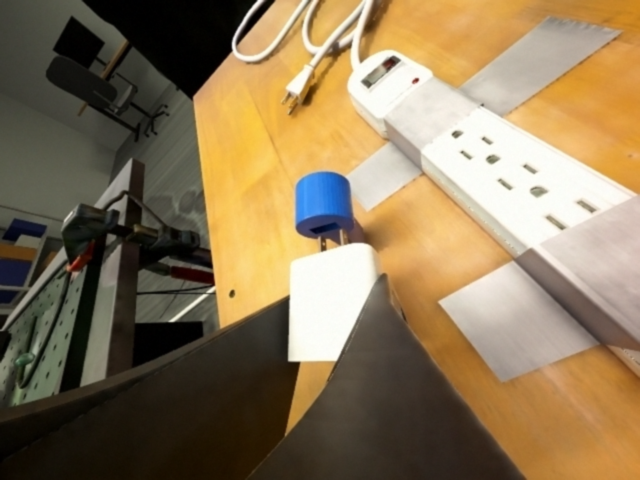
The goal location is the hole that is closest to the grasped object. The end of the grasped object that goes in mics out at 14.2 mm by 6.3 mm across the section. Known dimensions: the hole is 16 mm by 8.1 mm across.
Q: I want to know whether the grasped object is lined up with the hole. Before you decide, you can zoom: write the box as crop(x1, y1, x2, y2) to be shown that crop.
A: crop(250, 200, 390, 340)
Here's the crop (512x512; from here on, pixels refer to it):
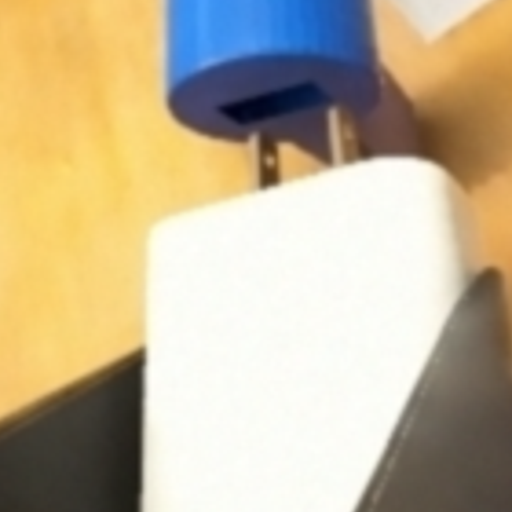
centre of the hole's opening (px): (274, 104)
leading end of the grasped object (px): (301, 122)
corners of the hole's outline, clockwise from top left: (214, 107), (311, 81), (334, 101), (241, 125)
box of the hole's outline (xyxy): [214, 81, 334, 125]
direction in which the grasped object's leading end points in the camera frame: [-0.04, -0.88, 0.48]
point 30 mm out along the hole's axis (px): (285, 309)
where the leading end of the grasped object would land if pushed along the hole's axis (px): (299, 102)
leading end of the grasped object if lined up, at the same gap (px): (275, 125)
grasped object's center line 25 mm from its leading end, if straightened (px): (313, 295)
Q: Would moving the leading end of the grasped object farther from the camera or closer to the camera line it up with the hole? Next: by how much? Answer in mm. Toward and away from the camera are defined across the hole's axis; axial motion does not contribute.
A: 0.3 mm farther
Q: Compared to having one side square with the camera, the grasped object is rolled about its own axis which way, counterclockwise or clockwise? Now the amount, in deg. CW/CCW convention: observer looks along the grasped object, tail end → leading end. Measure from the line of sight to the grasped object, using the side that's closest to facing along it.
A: 25 degrees counterclockwise
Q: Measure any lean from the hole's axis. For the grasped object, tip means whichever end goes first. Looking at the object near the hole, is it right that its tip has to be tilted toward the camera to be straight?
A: Yes
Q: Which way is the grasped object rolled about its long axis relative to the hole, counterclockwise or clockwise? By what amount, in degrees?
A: 2 degrees counterclockwise
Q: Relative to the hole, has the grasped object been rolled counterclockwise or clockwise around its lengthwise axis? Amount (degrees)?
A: 2 degrees counterclockwise
